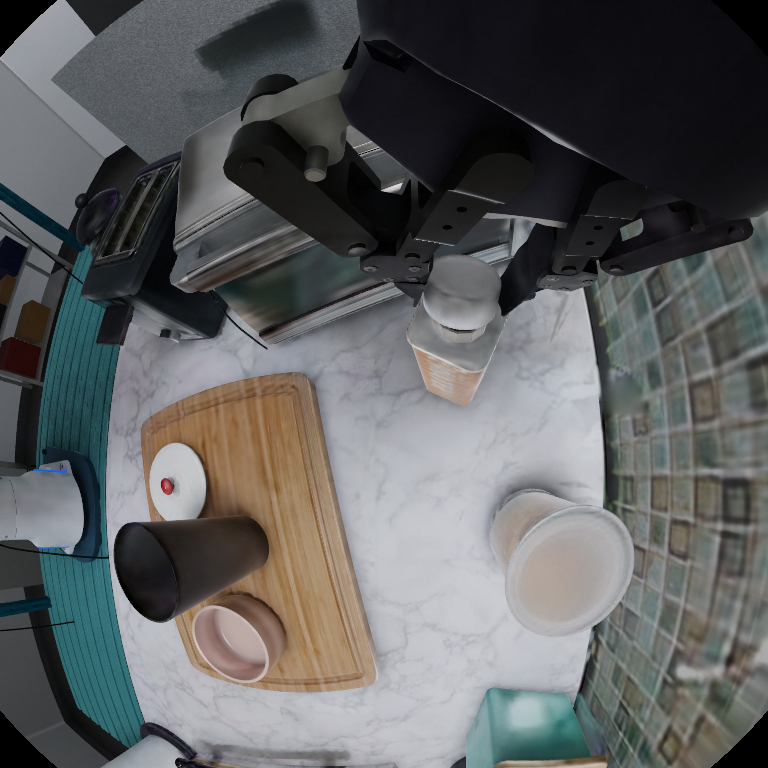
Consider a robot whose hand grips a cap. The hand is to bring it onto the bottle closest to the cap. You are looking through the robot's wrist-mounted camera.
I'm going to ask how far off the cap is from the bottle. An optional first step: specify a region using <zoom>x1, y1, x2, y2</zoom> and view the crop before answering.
<zoom>400, 250, 560, 410</zoom>
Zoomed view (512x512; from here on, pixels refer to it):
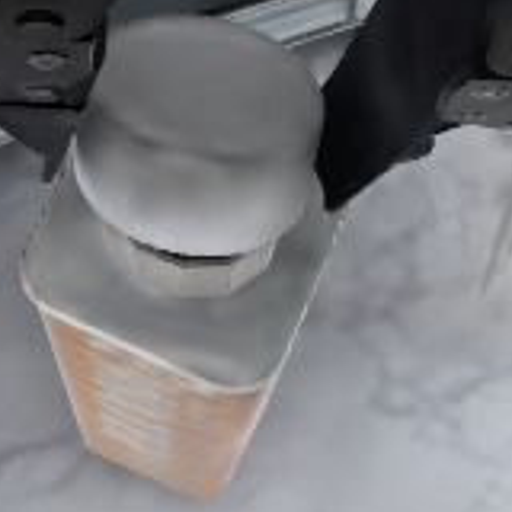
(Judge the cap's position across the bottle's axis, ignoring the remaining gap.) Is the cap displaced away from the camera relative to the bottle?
No
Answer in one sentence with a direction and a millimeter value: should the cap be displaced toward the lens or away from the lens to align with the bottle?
It should be displaced 6.5 mm away from the lens.
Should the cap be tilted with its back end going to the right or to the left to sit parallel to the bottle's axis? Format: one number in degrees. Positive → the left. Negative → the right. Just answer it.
+5
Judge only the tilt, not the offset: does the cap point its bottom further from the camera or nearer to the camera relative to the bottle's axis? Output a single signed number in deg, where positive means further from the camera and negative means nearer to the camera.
-23
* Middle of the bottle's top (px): (197, 181)
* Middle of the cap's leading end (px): (190, 173)
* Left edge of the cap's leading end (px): (72, 157)
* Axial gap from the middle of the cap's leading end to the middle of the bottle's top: 17.1 mm
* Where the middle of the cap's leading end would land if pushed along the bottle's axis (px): (189, 211)
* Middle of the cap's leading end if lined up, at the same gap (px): (199, 141)
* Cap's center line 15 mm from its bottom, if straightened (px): (192, 134)
